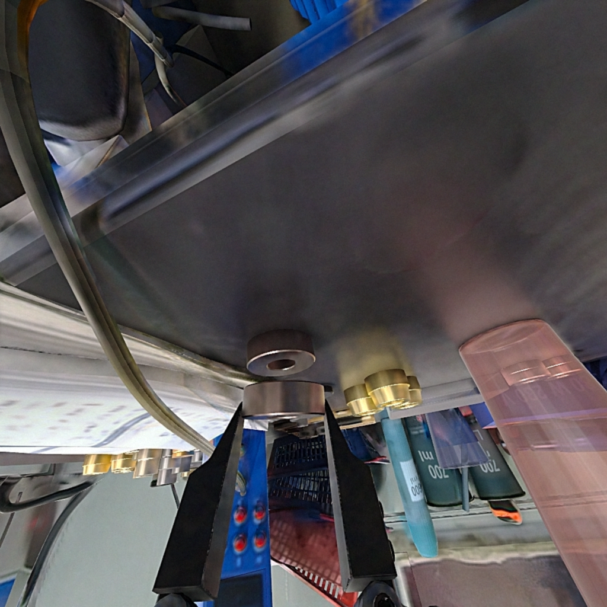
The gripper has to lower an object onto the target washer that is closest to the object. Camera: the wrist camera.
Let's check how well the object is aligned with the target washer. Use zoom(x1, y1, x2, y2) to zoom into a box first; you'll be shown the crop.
zoom(200, 290, 360, 450)
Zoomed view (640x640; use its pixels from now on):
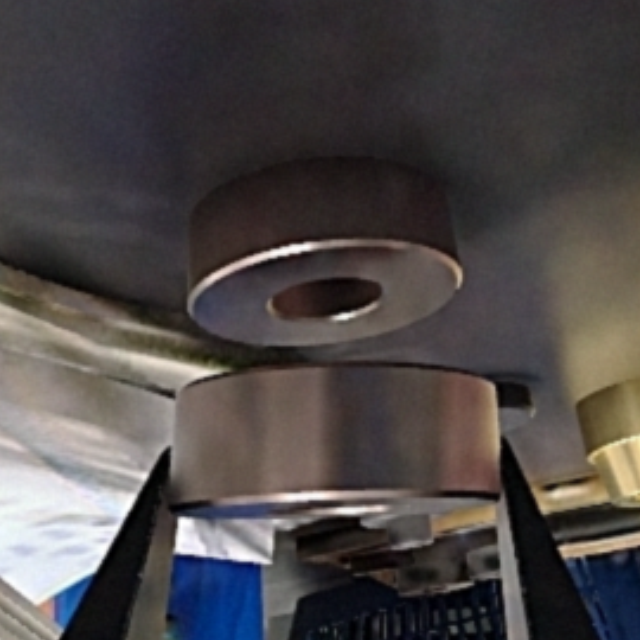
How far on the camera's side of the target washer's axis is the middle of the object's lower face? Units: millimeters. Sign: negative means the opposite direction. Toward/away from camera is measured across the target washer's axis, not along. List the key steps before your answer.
Leading end at x=337, y=390, target washer at x=327, y=301
Gap along the axis ≈ 15.8 mm
Pushed straight on, it lands at x=327, y=272
Its miss has a component of 28.7 px nearer to the camera
Scale that way ≈ 2.62 px/mm
Offset = 28.7 / 2.62 = 11.0 mm
Final answer: 11.0
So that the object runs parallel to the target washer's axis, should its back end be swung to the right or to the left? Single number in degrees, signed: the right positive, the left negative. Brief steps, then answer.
Leading end at x=337, y=390
10 mm back along its center line: x=337, y=477
If it were straight, that would be at x=345, y=475
The difference has a component of 8.1 px to the left
At about 8.35 px/mm, that's 8.1 / 8.35 = 1.0 mm
Its back end leans asin(1.0 / 10) = 6° that way, so its leading end points to the right
Final answer: 6
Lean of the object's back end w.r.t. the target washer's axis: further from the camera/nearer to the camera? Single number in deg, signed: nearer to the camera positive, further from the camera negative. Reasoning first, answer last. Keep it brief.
Leading end at x=337, y=390
10 mm back along its center line: x=337, y=477
If it were straight, that would be at x=345, y=475
The difference has a component of 1.8 px further from the camera
At about 1.67 px/mm, that's 1.8 / 1.67 = 1.1 mm
Its back end leans asin(1.1 / 10) = 6° that way, so its leading end points nearer to the camera
Final answer: -6
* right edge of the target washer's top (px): x=463, y=285
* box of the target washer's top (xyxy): [186, 244, 462, 347]
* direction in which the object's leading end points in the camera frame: [-0.04, -0.88, 0.48]
